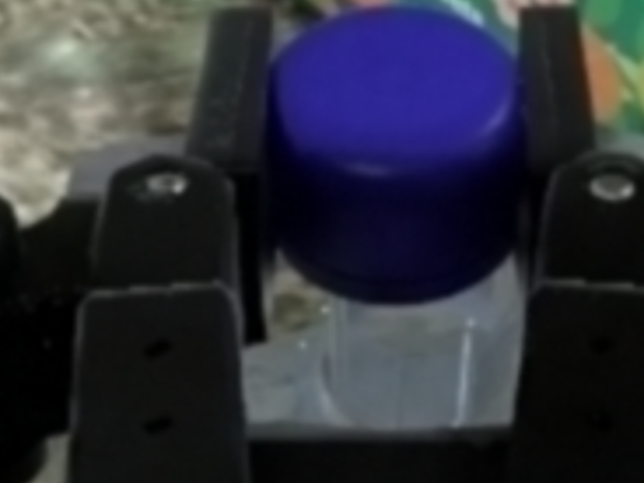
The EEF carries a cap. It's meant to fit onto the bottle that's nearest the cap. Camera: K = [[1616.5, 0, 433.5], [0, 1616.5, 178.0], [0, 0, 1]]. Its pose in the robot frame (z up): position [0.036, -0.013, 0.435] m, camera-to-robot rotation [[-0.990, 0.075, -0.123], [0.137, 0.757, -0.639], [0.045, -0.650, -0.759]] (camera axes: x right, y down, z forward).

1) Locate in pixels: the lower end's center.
[397, 211]
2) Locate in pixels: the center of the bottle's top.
[424, 288]
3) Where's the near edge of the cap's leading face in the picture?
[390, 308]
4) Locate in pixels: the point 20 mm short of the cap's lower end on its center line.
[393, 79]
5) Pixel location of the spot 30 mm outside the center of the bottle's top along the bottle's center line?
[436, 118]
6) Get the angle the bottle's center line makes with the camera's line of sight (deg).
37°
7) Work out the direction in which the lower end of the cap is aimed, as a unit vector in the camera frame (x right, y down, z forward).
[0.01, 0.71, 0.70]
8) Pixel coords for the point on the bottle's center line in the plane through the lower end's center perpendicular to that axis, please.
[429, 221]
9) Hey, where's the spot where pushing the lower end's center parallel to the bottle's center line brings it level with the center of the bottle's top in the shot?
[394, 277]
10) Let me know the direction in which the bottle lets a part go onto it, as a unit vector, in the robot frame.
[0.00, 0.00, -1.00]
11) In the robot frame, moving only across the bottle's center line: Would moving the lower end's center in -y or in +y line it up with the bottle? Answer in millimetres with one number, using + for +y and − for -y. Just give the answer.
1.9
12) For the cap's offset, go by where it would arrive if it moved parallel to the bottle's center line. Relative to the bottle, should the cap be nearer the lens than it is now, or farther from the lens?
Nearer
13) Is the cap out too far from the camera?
Yes
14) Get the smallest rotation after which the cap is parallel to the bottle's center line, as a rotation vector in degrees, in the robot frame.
[-5, -2, 0]
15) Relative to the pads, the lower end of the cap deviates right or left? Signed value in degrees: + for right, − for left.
1
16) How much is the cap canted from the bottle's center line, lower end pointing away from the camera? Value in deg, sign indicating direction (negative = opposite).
-5
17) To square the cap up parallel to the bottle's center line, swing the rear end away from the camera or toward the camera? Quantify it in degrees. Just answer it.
toward, 5°
